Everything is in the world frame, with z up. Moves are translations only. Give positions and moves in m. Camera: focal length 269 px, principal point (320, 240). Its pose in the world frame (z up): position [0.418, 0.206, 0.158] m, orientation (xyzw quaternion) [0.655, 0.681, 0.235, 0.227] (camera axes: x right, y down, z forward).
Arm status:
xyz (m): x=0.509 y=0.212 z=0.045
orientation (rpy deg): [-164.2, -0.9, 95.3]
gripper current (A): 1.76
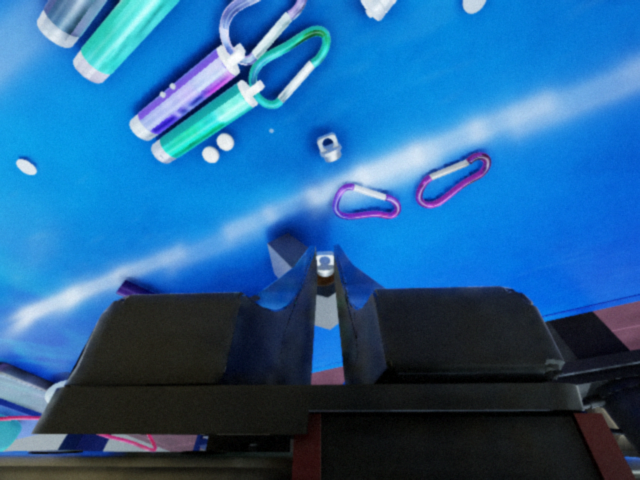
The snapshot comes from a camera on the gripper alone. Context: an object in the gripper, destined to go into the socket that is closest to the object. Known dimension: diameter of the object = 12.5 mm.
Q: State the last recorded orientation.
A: [-164.2, -0.9, 95.3]

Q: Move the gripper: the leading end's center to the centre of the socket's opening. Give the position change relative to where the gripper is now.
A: x=0.003 y=-0.001 z=0.000

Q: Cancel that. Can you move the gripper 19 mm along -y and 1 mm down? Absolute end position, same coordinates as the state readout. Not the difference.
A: x=0.509 y=0.193 z=0.044
